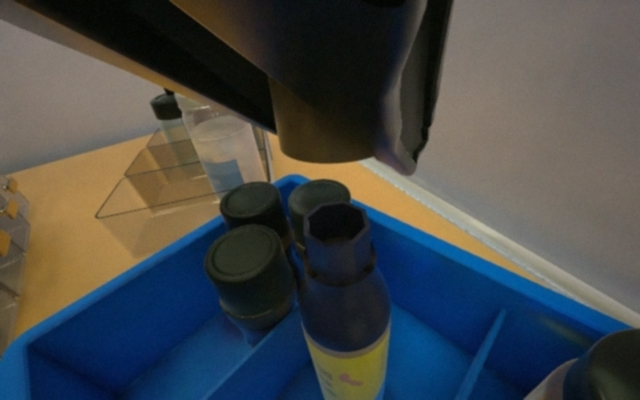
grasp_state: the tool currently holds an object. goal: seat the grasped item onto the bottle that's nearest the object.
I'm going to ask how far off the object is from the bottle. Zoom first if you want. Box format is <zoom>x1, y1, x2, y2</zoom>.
<zoom>180, 70, 440, 330</zoom>
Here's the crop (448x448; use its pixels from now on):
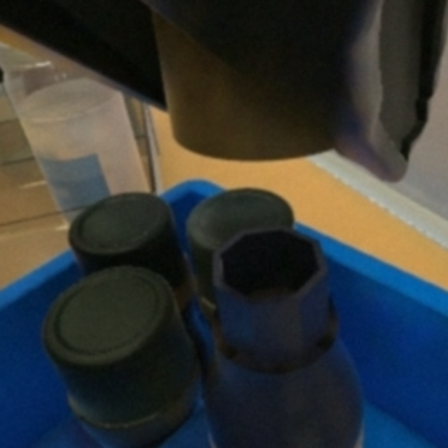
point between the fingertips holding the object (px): (357,76)
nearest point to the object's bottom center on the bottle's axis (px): (253,121)
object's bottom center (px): (269,123)
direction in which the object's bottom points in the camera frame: [0.09, 0.86, 0.51]
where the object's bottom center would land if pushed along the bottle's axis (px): (281,265)
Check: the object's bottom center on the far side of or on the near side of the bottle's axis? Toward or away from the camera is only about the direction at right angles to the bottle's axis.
near side
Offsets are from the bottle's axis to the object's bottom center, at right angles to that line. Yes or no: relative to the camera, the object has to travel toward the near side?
No
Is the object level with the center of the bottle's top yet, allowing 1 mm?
no
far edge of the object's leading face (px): (265,96)
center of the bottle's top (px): (268,261)
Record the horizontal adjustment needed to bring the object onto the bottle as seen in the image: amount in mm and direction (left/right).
2.3 mm left
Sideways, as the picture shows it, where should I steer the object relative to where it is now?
Further left
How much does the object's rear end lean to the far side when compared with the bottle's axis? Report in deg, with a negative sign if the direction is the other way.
7
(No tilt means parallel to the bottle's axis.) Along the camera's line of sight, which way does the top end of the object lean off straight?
Away from the camera
